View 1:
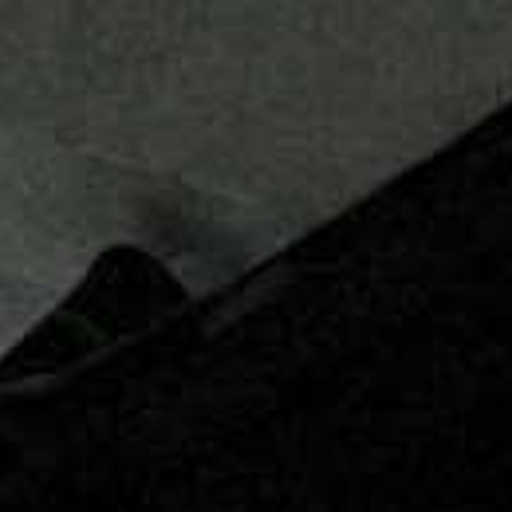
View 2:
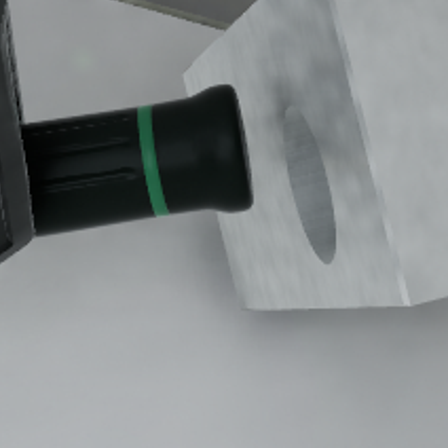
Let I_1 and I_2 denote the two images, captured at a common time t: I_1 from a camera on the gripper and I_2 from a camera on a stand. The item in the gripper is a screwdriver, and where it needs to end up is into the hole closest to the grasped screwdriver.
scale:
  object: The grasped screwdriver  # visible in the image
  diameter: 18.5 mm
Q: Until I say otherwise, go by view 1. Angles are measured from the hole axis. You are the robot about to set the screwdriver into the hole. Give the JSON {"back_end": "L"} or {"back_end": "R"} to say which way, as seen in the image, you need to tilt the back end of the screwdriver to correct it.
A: {"back_end": "R"}
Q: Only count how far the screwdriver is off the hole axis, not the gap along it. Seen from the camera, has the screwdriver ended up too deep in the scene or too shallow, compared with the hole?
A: Too shallow
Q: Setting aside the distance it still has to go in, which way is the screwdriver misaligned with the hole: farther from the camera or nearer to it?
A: Nearer
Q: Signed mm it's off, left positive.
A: 10 mm
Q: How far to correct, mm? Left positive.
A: -10 mm
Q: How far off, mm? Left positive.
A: 10 mm
